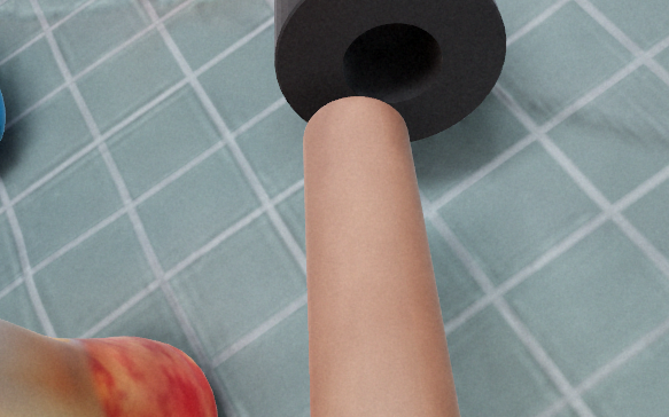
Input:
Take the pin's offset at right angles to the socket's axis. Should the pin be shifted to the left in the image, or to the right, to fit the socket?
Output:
It should be shifted to the right.
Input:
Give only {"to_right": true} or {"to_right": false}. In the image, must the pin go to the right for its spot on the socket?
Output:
{"to_right": true}
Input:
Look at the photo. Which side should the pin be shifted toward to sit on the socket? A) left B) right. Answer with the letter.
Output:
B
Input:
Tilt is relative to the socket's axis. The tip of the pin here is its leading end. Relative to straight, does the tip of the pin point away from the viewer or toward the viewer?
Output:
away
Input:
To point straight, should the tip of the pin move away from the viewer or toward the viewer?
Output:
toward
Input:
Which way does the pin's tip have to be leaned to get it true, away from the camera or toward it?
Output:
Toward
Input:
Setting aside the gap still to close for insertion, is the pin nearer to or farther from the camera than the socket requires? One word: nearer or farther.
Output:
nearer
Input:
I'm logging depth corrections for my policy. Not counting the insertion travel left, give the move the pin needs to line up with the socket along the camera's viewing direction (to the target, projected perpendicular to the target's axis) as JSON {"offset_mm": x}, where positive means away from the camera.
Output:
{"offset_mm": 1}
